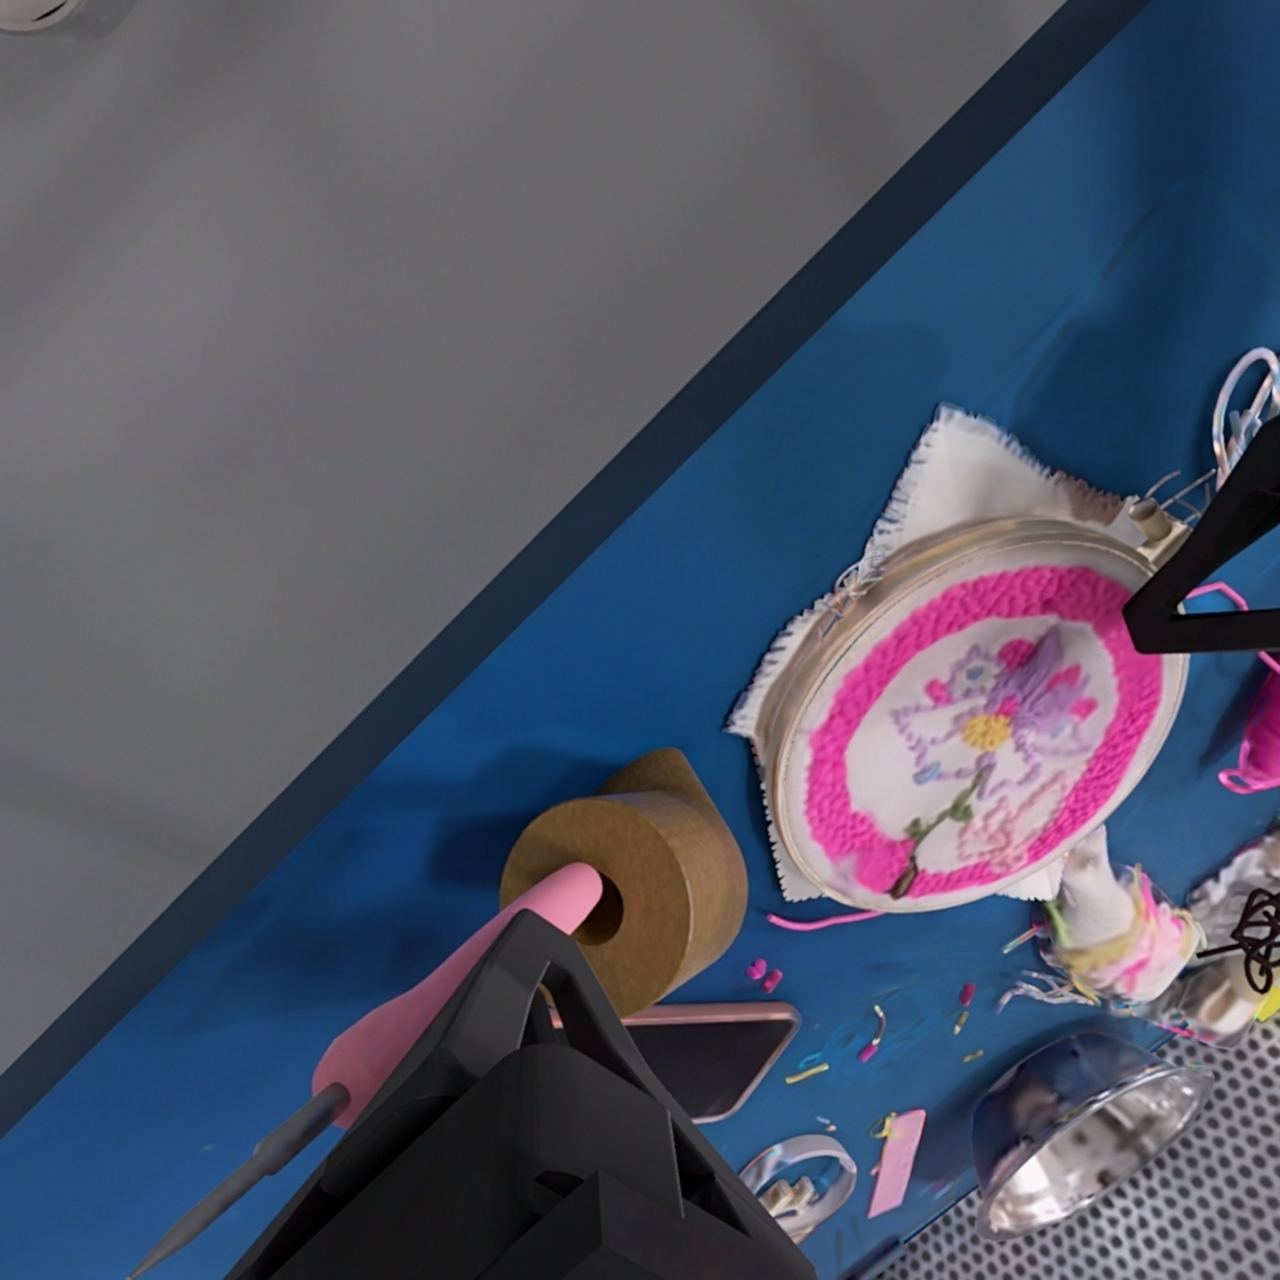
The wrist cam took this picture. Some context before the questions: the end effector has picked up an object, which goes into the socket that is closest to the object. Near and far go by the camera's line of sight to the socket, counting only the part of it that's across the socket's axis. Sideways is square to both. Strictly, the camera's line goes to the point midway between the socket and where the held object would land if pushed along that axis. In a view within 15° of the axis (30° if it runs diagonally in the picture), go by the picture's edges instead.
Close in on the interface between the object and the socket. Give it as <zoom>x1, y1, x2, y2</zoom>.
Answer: <zoom>470, 760, 680, 970</zoom>
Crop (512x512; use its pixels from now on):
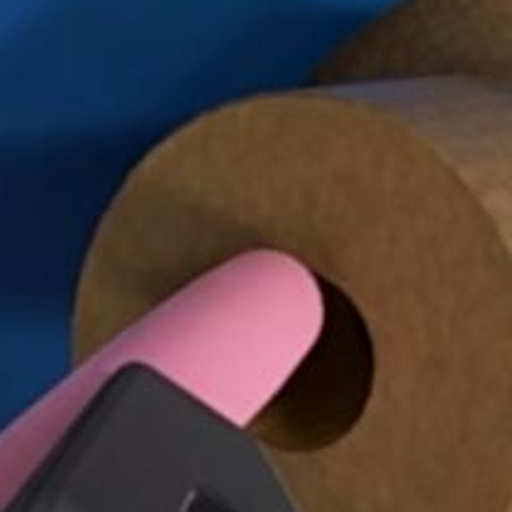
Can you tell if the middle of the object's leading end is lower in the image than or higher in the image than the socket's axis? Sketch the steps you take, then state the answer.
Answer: Leading end at (272, 302), socket at (293, 360)
Gap along the axis ≈ 3.2 mm
Pushed straight in, it lands at (286, 298)
Its miss has a component of 60.7 px up in the image
Scale that way ≈ 9.94 px/mm
Offset = 60.7 / 9.94 = 6.1 mm
Answer: Higher
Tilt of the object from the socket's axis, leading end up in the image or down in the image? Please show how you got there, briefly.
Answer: Leading end at (272, 302)
20 mm back along its center line: (200, 365)
If it were straight, that would be at (175, 332)
The difference has a component of 39.6 px down in the image
At about 11.0 px/mm, that's 39.6 / 11.0 = 3.6 mm
Its tail end leans asin(3.6 / 20) = 10° that way, so its leading end points up in the image
Answer: Up
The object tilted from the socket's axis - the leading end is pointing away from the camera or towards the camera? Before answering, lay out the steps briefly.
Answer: Leading end at (272, 302)
20 mm back along its center line: (200, 365)
If it were straight, that would be at (175, 332)
The difference has a component of 13.9 px towards the camera
At about 9.32 px/mm, that's 13.9 / 9.32 = 1.5 mm
Its tail end leans asin(1.5 / 20) = 4° that way, so its leading end points away from the camera
Answer: Away
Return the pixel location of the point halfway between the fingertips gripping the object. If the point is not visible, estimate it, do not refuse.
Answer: (144, 469)
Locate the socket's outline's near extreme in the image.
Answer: (371, 335)
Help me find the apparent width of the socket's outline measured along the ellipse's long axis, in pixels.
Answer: 187
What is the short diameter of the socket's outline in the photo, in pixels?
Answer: 159
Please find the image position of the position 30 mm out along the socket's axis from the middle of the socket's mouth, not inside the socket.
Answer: (145, 413)
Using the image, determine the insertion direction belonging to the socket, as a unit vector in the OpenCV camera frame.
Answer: [0.40, 0.12, 0.91]
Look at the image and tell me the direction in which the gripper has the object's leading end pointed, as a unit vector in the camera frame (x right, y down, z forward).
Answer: [0.27, -0.02, 0.96]
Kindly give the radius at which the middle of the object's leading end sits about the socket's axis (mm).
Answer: 6.2
